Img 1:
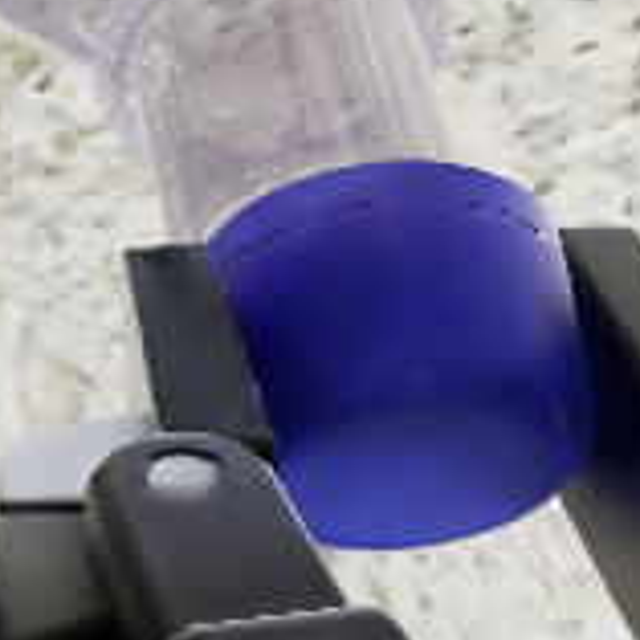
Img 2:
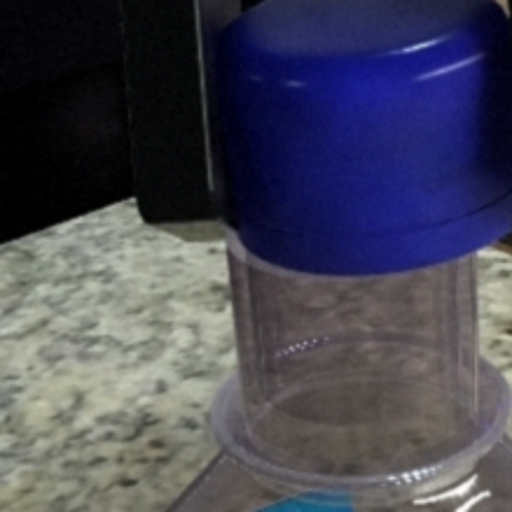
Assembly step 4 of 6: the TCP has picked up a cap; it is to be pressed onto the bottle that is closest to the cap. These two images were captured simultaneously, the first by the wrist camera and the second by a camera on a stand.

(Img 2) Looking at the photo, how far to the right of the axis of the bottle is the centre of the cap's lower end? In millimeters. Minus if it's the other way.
3.5

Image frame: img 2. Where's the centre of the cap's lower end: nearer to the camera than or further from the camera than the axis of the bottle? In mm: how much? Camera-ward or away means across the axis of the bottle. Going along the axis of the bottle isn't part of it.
nearer, 1.2 mm

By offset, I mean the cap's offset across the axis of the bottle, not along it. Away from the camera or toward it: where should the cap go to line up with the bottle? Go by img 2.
Away from it

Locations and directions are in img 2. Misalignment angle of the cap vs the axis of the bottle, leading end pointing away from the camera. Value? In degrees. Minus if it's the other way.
0.6
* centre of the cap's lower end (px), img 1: [372, 268]
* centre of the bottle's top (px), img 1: [324, 243]
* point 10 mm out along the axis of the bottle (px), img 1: [352, 343]
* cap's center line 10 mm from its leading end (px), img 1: [391, 371]
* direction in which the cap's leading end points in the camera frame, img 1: [-0.02, -0.80, 0.60]
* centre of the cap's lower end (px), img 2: [385, 208]
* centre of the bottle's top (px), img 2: [351, 226]
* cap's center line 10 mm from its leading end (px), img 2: [372, 114]
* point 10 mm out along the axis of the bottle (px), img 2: [345, 133]
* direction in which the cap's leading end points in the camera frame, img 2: [0.08, 0.85, 0.52]
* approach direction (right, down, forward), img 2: [0.00, 0.86, 0.51]
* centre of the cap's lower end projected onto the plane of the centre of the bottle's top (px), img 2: [387, 230]
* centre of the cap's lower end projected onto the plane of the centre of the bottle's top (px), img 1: [365, 244]
